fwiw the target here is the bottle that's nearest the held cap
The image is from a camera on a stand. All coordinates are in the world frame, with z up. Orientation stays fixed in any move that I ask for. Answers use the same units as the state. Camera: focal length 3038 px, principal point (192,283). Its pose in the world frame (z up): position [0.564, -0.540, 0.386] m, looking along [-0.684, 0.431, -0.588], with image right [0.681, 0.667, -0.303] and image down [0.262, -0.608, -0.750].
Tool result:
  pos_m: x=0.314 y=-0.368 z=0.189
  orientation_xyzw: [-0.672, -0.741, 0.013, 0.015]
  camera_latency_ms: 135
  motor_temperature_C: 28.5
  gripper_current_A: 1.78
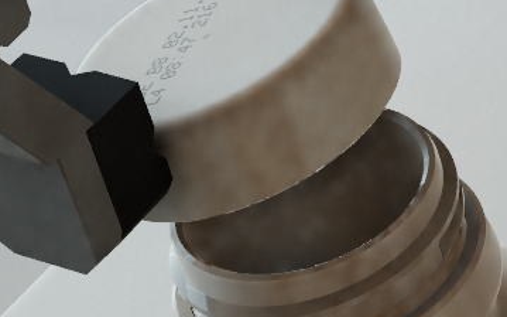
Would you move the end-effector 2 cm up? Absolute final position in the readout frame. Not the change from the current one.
x=0.314 y=-0.368 z=0.209
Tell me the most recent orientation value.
[-0.672, -0.741, 0.013, 0.015]
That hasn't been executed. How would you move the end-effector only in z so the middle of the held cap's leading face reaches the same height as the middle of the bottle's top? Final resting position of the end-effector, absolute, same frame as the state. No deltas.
x=0.314 y=-0.368 z=0.183
